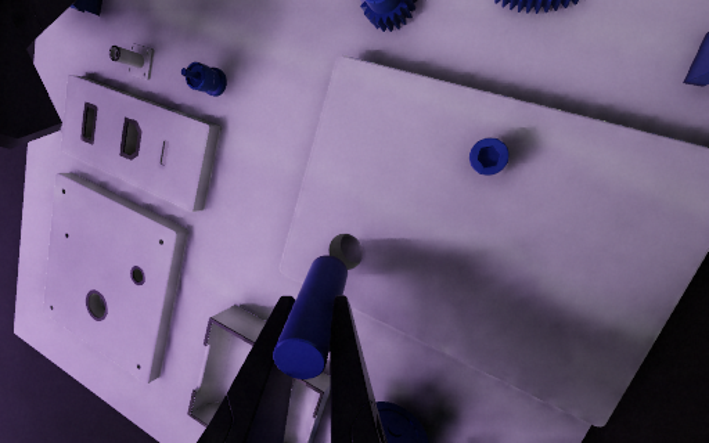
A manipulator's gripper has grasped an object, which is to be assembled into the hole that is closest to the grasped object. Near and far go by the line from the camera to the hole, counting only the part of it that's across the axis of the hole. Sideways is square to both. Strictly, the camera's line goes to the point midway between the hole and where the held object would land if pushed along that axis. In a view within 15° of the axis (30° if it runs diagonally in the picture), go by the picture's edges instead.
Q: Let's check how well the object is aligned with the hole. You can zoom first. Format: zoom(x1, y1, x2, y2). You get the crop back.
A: zoom(160, 160, 390, 390)
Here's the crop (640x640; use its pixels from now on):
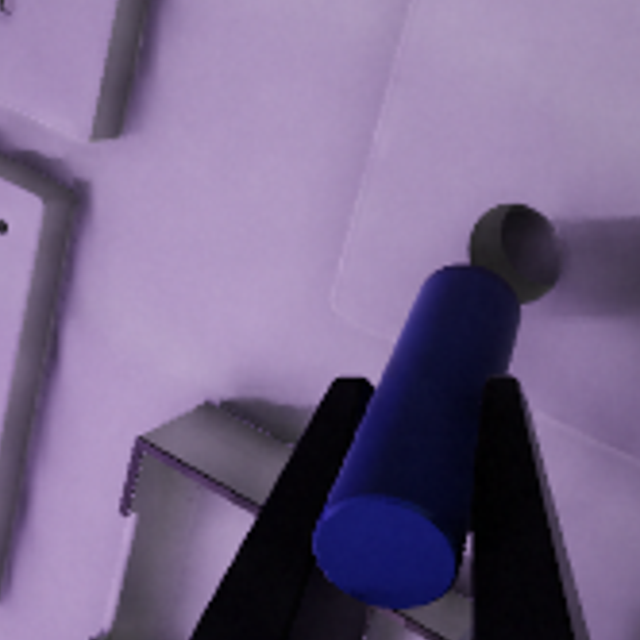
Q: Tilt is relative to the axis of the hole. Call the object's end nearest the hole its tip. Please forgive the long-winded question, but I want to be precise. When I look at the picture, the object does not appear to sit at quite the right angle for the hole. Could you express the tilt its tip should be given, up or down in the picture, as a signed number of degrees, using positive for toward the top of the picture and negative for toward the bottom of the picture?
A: -21°
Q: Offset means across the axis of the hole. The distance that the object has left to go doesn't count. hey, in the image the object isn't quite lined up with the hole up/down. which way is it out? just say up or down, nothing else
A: down
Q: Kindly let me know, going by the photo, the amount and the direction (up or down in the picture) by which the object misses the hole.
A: Down, 3.8 mm
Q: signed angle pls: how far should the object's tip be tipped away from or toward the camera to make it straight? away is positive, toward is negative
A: -3°
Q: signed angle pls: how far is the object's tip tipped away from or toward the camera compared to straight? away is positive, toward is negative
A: +3°
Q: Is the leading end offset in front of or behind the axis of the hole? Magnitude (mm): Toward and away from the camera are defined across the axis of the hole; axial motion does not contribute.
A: 3.4 mm behind
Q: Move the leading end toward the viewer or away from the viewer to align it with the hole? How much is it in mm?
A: 3.4 mm toward
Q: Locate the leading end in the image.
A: [469, 308]
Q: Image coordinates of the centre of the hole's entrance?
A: [514, 254]
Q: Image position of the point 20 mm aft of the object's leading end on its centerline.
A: [441, 389]
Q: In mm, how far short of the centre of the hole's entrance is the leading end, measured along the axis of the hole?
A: 16.1 mm
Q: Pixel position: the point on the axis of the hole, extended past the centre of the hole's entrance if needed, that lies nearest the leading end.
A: [473, 276]
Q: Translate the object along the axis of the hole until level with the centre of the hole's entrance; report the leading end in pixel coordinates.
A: [510, 283]
